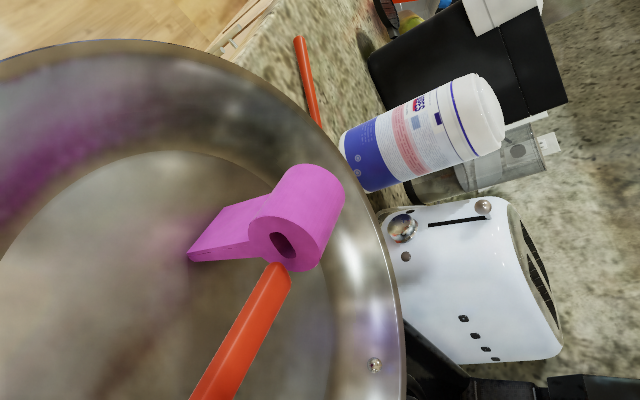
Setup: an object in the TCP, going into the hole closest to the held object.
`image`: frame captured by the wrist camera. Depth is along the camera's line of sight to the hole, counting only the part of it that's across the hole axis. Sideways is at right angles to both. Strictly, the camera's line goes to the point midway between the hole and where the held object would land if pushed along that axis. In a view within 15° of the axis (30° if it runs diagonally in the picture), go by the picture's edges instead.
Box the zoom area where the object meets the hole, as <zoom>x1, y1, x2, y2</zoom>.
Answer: <zoom>190, 190, 380, 380</zoom>
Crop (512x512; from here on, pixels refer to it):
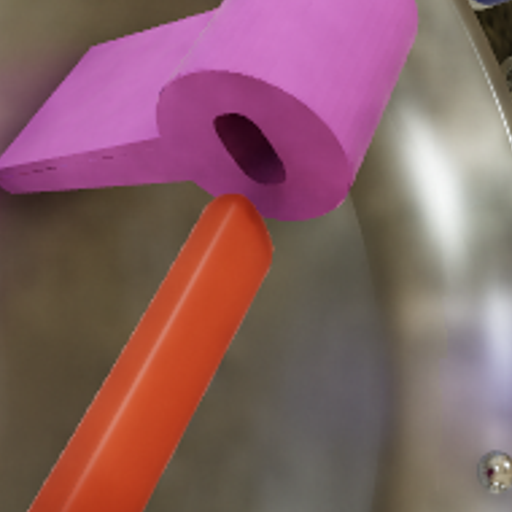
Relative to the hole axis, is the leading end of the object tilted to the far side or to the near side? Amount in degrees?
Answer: far side, 6°
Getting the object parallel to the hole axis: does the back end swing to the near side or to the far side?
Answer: far side
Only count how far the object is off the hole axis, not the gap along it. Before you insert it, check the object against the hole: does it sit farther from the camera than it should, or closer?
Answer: Farther
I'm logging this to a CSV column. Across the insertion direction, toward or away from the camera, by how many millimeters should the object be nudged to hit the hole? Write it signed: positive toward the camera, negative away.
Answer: 7.4
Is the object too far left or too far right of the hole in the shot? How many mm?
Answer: Right, 5.7 mm
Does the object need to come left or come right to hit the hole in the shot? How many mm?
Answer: Left, 5.7 mm
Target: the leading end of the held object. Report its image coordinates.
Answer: (250, 214)
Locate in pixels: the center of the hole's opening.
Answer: (250, 150)
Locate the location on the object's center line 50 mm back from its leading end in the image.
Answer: (113, 464)
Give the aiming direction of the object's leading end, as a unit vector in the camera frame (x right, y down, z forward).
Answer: [0.30, -0.54, 0.79]
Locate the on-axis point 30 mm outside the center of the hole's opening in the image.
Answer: (175, 284)
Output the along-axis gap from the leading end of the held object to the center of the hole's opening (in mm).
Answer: 7.2 mm
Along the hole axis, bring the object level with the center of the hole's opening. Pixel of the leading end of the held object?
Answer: (266, 185)
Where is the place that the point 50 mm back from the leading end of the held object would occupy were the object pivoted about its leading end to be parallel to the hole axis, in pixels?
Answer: (112, 479)
